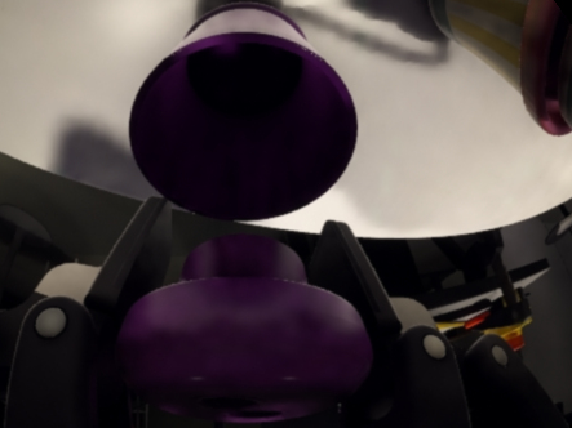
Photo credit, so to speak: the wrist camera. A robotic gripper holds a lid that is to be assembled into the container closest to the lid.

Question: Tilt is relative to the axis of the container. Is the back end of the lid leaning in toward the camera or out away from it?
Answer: toward
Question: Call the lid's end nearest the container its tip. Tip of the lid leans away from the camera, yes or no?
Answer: Yes
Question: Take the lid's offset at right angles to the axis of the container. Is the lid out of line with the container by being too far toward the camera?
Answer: No
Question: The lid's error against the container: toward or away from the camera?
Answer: Away
